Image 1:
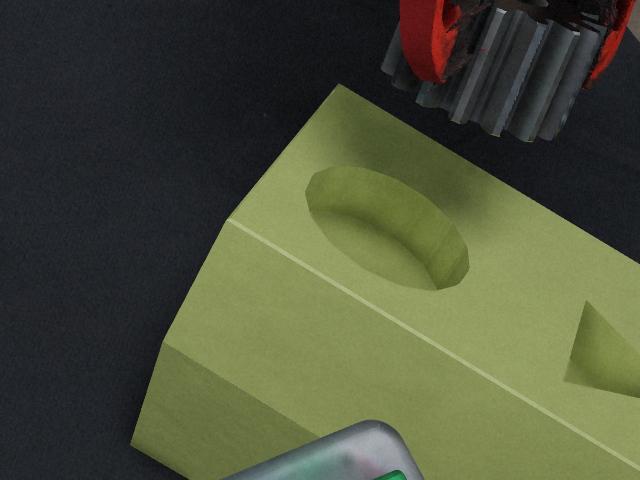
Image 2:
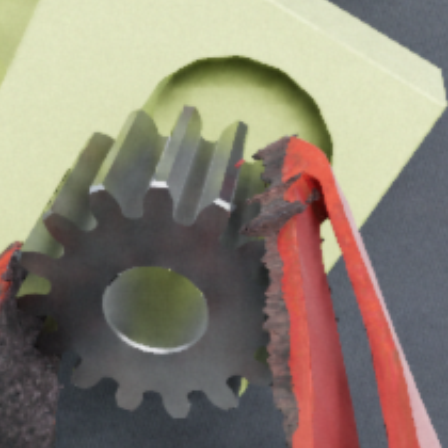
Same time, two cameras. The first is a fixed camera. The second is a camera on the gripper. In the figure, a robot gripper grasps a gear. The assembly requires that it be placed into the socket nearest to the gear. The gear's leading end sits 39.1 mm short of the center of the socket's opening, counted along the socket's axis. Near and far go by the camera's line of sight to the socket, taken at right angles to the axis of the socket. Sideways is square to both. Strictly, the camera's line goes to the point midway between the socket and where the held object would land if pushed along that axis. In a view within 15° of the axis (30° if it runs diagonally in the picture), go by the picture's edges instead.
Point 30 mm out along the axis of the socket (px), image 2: (198, 204)
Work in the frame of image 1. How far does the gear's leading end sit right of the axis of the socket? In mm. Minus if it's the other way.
+1
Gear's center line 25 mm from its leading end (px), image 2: (155, 310)
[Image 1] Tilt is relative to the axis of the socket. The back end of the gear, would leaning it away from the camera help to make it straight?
No
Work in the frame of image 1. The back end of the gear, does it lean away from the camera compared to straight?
Yes
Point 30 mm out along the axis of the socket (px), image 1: (449, 127)
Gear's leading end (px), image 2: (184, 219)
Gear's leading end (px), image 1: (470, 97)
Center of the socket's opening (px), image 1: (388, 225)
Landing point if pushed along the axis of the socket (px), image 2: (228, 155)
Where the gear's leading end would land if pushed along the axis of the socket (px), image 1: (390, 227)
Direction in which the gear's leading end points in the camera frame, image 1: [-0.32, 0.85, 0.41]
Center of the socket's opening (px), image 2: (229, 158)
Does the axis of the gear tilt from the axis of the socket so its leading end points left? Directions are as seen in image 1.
No
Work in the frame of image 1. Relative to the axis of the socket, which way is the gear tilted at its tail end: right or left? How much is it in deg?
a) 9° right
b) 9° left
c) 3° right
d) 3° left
b
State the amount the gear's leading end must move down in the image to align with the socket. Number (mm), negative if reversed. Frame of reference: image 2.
+1
